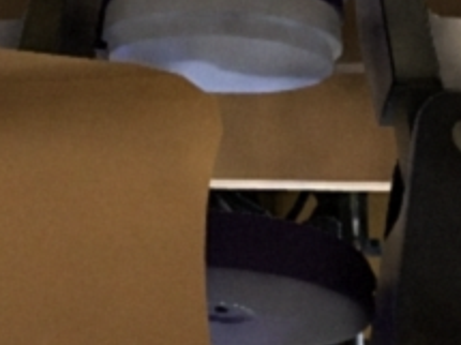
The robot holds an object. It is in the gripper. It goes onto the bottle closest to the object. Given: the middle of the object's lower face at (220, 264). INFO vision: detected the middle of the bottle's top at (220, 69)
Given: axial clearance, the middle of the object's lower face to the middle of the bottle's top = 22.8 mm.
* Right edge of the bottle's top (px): (334, 75)
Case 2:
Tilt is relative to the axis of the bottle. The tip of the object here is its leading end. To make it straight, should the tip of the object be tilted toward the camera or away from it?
The tip should be tilted 13° toward the camera.
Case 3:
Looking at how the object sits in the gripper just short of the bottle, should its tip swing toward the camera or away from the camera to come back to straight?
Its tip should swing 13° toward the camera.
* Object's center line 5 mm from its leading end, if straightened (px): (218, 316)
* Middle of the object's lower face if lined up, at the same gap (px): (213, 263)
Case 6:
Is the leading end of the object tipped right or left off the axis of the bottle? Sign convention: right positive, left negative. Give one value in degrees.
0
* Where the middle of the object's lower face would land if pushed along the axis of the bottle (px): (225, 74)
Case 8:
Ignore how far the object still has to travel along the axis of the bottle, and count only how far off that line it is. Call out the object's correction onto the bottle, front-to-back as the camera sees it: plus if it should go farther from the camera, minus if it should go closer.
-3 mm
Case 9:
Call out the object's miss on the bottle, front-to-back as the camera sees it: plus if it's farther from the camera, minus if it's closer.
+3 mm
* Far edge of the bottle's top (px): (219, 94)
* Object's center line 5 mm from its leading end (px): (218, 315)
